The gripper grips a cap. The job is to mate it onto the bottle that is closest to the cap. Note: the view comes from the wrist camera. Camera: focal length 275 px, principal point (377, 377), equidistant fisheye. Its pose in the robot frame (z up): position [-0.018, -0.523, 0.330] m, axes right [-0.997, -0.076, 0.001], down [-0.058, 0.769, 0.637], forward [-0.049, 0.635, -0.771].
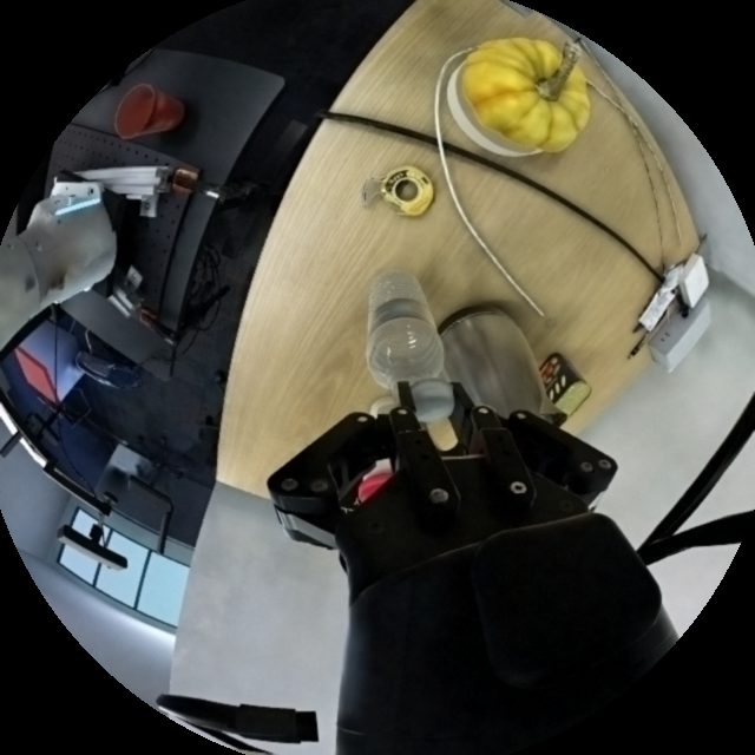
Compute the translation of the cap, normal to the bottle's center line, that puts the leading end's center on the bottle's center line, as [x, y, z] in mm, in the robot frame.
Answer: [7.4, 18.8, 0.0]
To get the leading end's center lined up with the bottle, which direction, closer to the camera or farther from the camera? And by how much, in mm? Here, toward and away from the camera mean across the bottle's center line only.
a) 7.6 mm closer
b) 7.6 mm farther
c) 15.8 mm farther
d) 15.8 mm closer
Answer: c
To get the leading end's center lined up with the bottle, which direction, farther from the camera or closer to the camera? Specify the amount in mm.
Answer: Farther, 15.8 mm
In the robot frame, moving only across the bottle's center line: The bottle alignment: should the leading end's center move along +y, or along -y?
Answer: +y
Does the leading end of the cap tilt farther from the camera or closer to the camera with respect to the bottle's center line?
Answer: Closer
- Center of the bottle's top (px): (409, 390)
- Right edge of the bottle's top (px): (427, 387)
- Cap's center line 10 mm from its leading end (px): (432, 407)
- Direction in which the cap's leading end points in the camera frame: [0.01, -0.74, 0.67]
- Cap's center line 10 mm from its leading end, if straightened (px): (432, 405)
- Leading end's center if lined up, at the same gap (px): (413, 414)
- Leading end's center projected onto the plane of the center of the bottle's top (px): (425, 370)
